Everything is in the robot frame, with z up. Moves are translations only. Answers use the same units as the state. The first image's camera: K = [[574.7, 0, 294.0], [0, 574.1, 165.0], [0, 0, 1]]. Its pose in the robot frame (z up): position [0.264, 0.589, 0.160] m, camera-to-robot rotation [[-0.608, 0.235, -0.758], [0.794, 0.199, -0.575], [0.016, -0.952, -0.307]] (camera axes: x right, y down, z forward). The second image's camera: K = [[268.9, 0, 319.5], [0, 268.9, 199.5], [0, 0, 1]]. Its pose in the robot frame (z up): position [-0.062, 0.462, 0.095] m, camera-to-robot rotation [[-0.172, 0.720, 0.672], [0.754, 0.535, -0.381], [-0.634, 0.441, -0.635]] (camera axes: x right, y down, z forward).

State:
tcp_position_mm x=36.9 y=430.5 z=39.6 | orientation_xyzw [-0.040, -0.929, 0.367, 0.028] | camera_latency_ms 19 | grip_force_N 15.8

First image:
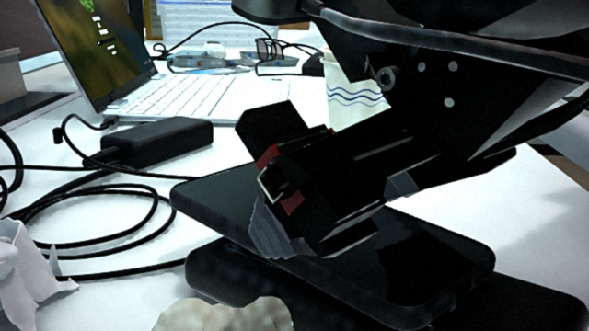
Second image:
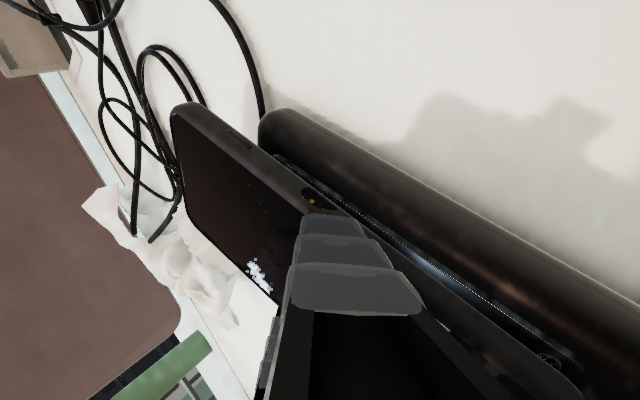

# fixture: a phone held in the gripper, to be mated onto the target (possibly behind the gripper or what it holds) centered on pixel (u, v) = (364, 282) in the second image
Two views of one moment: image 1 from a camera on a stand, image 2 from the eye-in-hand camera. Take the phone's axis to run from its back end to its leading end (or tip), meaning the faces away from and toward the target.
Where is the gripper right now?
x=36.9 y=430.5 z=39.6

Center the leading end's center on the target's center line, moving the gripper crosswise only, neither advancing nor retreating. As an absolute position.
x=35.7 y=450.0 z=39.6

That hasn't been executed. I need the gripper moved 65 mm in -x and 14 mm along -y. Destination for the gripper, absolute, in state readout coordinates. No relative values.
x=-28.1 y=416.5 z=39.6
